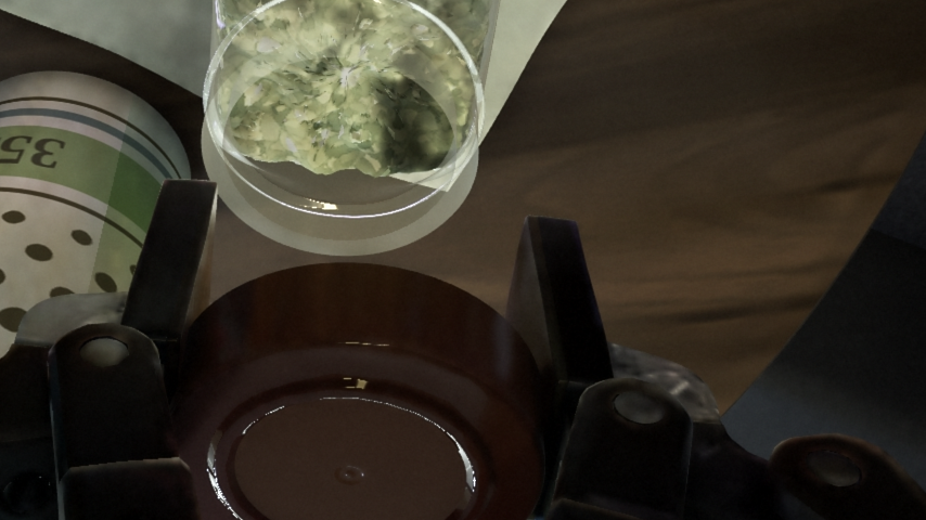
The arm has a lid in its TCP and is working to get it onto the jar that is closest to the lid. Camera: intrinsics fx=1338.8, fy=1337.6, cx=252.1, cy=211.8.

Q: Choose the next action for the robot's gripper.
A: Move the lid 4.7 mm left and 10.6 mm towards the camera. Then push it straight on.
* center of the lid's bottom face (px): (355, 394)
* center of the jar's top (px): (338, 154)
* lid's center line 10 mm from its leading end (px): (350, 458)
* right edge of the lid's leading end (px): (539, 411)
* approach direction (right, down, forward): [0.11, -0.65, 0.75]
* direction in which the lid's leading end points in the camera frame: [0.11, -0.65, 0.75]
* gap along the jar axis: 33.6 mm
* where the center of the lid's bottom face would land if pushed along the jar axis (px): (367, 215)
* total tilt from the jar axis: 0°
